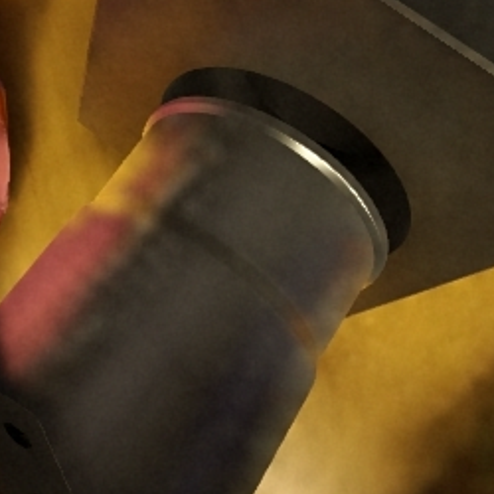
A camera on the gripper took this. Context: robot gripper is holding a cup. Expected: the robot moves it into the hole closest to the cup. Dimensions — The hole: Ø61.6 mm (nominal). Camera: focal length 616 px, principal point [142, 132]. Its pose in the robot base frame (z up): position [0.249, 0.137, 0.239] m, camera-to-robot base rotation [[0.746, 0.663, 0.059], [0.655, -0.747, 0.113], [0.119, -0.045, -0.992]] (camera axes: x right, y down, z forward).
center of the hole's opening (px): [272, 171]
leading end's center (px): [255, 198]
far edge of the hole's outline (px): [240, 220]
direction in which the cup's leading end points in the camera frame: [0.58, -0.66, 0.47]
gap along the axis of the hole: 10 mm
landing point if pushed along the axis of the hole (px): [276, 167]
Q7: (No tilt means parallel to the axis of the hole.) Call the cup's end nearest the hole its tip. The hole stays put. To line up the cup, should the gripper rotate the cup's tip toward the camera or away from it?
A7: Rotate the tip 2° toward the camera.
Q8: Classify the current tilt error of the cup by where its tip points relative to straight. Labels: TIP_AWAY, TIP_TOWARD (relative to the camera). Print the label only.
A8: TIP_AWAY
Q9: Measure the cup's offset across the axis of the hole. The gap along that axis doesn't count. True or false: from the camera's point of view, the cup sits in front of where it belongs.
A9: True
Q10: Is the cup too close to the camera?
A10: Yes.
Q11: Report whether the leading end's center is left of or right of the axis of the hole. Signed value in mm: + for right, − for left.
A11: 0
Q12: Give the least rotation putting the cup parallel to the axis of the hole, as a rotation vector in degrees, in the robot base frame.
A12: [2, 0, 1]
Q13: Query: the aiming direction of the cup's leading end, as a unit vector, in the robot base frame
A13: [0.02, 0.93, -0.37]
